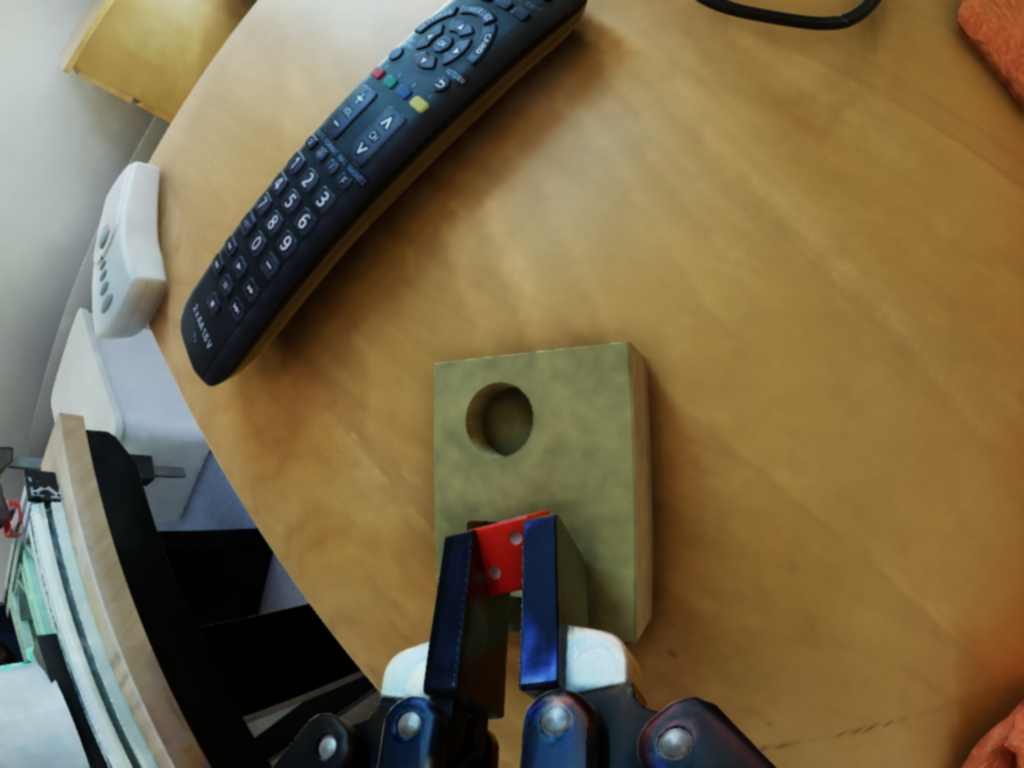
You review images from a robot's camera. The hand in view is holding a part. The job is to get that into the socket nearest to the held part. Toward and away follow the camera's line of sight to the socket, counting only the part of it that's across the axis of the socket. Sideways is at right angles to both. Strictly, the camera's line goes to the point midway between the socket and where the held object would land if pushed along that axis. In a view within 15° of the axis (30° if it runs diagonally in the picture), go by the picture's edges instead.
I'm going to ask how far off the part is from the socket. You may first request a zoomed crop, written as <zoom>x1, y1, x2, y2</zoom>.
<zoom>410, 420, 650, 660</zoom>
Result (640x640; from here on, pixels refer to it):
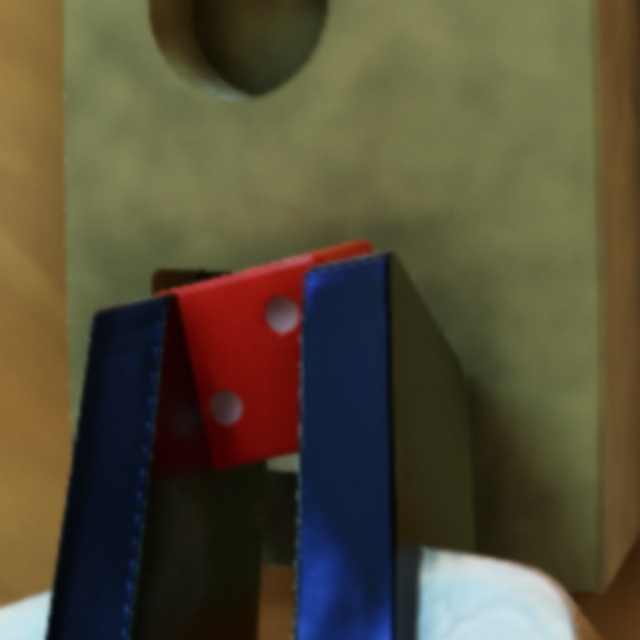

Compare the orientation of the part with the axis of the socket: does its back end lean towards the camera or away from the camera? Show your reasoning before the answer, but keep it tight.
If it were straight, the part would be seen about 24° from end-on
It's seen about 20° from end-on
Its back end leans 24 - 20 = 4° towards the camera, so its leading end points away from the camera
Answer: towards

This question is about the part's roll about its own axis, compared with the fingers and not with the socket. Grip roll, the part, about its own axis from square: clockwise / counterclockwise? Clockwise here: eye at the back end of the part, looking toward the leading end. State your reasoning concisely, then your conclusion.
Across its leading end, its midline runs from (292, 258) to (337, 420)
Square in the fingers, that would run from (297, 256) to (332, 421)
So it's rolled about 3° counterclockwise
Answer: counterclockwise

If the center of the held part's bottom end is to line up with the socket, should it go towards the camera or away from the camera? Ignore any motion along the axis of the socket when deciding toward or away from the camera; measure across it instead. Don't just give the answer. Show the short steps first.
Leading end at (314, 339), socket at (242, 370)
Gap along the axis ≈ 2.1 mm
Pushed straight in, it lands at (323, 336)
Its miss has a component of 88.6 px towards the camera
Scale that way ≈ 9.67 px/mm
Offset = 88.6 / 9.67 = 9.2 mm
Answer: away

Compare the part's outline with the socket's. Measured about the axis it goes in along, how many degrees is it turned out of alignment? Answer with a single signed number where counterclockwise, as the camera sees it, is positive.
+15 degrees

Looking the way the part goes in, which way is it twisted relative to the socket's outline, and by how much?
Counterclockwise, 15°
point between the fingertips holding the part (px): (287, 341)
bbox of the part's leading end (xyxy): [216, 236, 417, 437]
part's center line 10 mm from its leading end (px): (277, 356)
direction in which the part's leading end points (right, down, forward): [0.34, 0.15, 0.93]
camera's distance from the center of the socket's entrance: 13.3 cm
